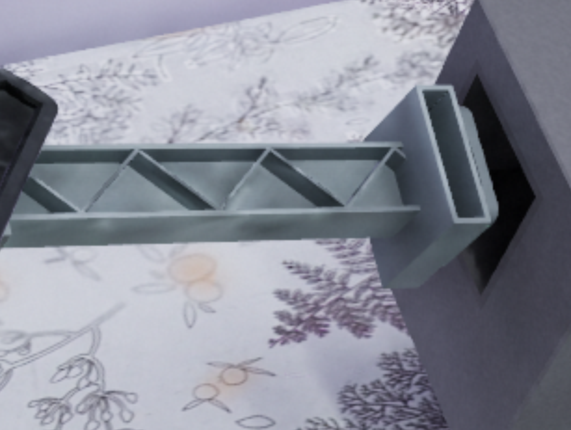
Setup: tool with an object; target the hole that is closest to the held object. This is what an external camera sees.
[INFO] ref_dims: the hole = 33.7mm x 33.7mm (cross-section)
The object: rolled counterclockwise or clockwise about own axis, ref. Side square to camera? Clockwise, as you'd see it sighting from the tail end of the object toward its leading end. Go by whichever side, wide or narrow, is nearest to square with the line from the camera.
counterclockwise

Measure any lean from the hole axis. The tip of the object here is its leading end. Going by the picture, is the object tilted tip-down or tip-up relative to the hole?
tip-down

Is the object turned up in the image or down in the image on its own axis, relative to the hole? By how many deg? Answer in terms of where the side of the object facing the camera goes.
13 degrees down

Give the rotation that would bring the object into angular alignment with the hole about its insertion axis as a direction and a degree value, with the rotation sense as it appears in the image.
anticlockwise 13 deg

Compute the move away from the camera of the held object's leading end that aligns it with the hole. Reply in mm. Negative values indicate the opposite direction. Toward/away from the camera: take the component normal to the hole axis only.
0

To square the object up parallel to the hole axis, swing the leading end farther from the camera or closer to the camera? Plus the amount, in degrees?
5 degrees closer

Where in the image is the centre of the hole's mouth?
[478, 185]

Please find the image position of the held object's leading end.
[454, 187]

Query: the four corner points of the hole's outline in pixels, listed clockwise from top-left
[476, 73], [535, 196], [480, 296], [426, 175]

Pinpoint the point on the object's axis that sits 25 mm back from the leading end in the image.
[352, 189]

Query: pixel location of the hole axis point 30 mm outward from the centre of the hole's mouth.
[351, 196]

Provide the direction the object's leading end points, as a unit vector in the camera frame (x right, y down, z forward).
[0.89, -0.03, 0.45]

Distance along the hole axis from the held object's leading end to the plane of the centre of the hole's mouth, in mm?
6 mm

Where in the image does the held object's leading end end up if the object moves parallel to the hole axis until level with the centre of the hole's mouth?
[478, 185]

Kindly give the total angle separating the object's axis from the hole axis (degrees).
6
